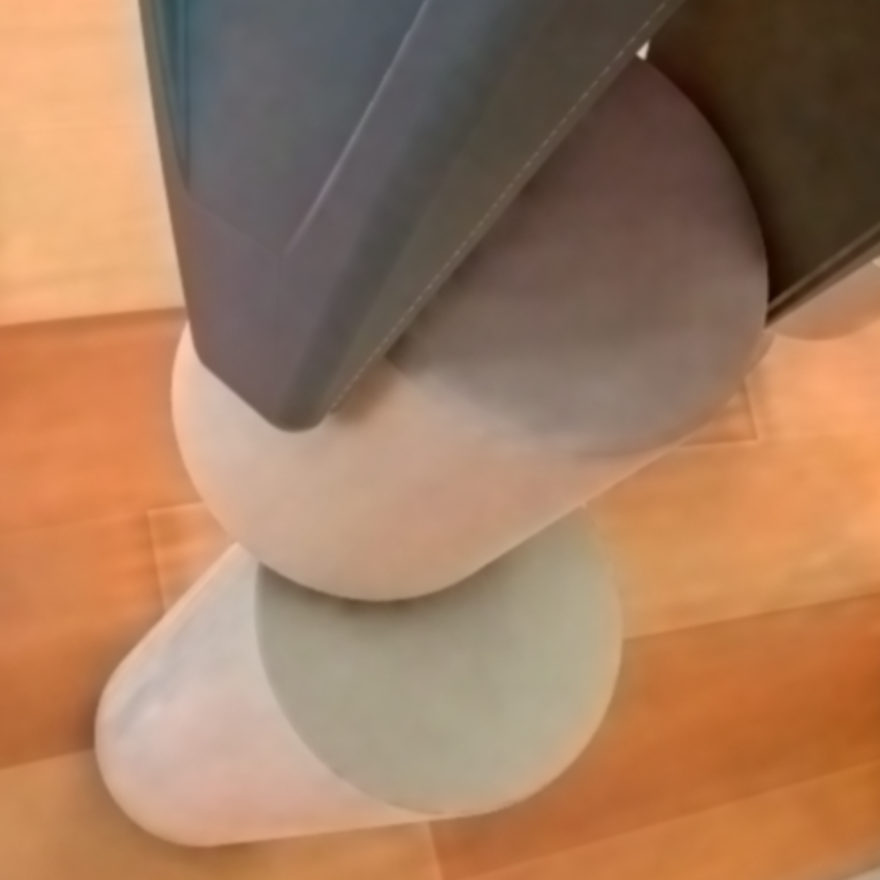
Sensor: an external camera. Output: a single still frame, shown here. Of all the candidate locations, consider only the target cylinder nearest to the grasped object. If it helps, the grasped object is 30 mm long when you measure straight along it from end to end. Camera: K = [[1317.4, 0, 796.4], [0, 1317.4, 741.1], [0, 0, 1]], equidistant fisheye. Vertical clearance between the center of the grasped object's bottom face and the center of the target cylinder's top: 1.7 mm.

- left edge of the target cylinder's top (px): (253, 587)
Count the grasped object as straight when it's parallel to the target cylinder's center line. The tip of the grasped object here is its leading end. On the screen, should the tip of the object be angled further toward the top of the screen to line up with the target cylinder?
Yes
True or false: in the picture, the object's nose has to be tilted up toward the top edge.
True
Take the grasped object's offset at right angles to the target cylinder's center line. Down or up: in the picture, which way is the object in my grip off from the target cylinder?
up
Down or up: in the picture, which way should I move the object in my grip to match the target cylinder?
down
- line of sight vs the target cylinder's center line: 25.0 deg
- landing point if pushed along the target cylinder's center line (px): (358, 413)
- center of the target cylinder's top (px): (450, 612)
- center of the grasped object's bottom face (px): (365, 406)
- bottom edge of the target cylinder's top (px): (443, 817)
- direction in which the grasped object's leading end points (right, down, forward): [-0.62, 0.16, 0.77]
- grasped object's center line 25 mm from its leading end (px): (524, 244)
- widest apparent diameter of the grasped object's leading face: 391 px
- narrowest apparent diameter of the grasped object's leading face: 347 px
